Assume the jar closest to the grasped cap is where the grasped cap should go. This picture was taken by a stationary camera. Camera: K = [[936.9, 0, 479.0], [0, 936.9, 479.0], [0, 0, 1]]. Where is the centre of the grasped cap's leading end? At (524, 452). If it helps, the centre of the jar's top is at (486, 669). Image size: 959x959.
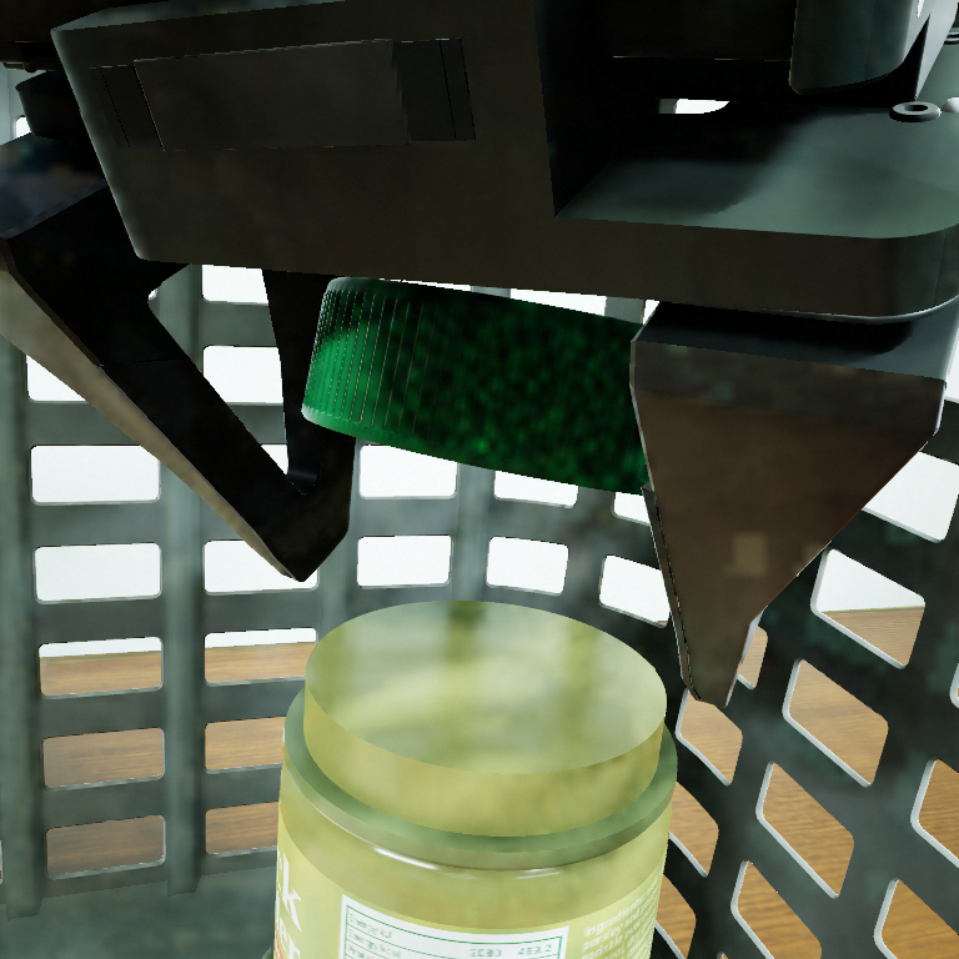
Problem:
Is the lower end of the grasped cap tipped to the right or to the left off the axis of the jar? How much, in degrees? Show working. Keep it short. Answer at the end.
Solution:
Lower end at (524, 452)
20 mm back along its center line: (549, 321)
If it were straight, that would be at (535, 320)
The difference has a component of 14.3 px to the right
At about 6.8 px/mm, that's 14.3 / 6.8 = 2.1 mm
Its back end leans asin(2.1 / 20) = 6° that way, so its lower end points to the left
So: 6° left
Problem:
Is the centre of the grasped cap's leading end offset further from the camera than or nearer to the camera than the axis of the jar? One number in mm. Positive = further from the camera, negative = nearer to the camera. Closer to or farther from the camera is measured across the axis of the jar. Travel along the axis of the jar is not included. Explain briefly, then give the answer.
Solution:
Lower end at (524, 452), jar at (486, 669)
Gap along the axis ≈ 38.5 mm
Pushed straight on, it lands at (504, 682)
Its miss has a component of 11.5 px nearer to the camera
Scale that way ≈ 2.84 px/mm
Offset = 11.5 / 2.84 = 4.0 mm
So: -4.0
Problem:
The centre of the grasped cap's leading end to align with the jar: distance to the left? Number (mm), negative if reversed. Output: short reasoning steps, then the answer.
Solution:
Lower end at (524, 452), jar at (486, 669)
Gap along the axis ≈ 38.5 mm
Pushed straight on, it lands at (504, 682)
Its miss has a component of 18.1 px to the right
Scale that way ≈ 6.08 px/mm
Offset = 18.1 / 6.08 = 3.0 mm
So: 3.0
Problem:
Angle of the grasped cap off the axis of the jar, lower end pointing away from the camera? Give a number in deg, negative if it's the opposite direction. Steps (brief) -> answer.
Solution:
If it were straight, the grasped cap would be seen about 76° from end-on
It's seen about 85° from end-on
Its back end leans 85 - 76 = 9° further from the camera, so its lower end points nearer to the camera
So: -9
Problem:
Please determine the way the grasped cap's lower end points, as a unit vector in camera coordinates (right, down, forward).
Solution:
[-0.18, 0.98, 0.12]
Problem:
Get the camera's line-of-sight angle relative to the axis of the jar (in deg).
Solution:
63
